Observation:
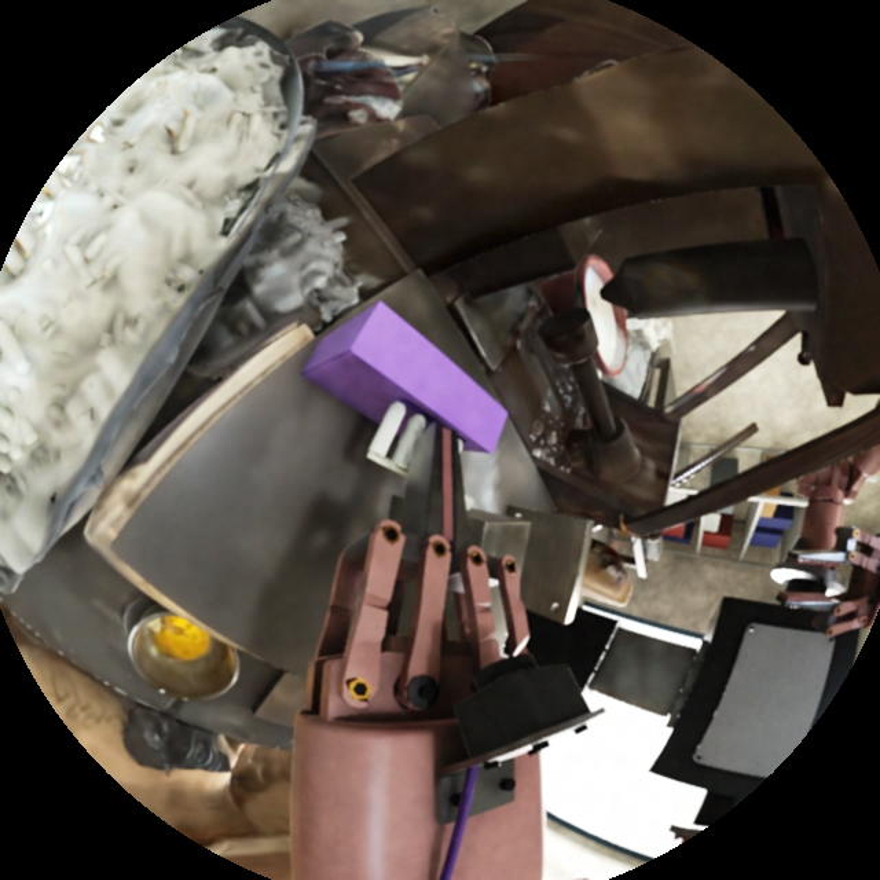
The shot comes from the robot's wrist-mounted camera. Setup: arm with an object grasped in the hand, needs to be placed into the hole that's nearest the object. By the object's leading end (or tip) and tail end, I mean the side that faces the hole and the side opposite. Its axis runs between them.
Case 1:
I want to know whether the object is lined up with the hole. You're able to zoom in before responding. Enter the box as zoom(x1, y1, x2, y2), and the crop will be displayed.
zoom(350, 380, 500, 530)
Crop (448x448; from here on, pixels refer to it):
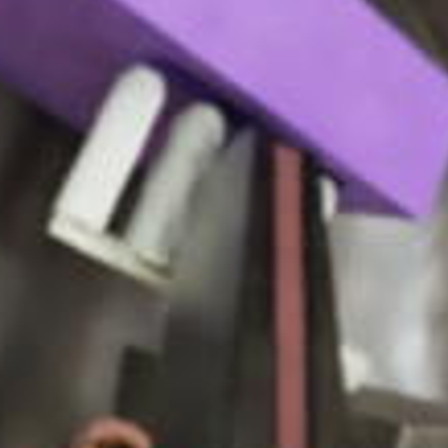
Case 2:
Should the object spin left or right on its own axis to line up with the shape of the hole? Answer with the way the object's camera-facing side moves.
Right
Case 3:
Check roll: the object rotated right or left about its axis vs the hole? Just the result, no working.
Left
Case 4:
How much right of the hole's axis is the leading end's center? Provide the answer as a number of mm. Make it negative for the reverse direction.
-2.0
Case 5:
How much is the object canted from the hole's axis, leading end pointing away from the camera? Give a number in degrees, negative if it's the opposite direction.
0
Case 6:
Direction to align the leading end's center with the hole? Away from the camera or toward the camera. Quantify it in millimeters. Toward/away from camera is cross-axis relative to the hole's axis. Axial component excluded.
Unclear from this view: probably between 9.0 mm toward and 2.0 mm away. I'd look again from closer, or from another side.
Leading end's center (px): [236, 129]
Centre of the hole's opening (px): [250, 126]
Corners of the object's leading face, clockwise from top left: [121, 67], [137, 61], [344, 188], [322, 189]
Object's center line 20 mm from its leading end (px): [191, 230]
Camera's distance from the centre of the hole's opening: 17.1 cm
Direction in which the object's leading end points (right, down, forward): [0.38, -0.89, 0.26]
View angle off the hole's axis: 73°
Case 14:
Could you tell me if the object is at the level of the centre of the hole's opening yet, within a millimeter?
Yes
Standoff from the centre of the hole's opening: 0.7 mm
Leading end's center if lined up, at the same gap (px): [249, 129]
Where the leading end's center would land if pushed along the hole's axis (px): [237, 126]
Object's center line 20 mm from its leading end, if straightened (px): [192, 230]
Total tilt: 1°
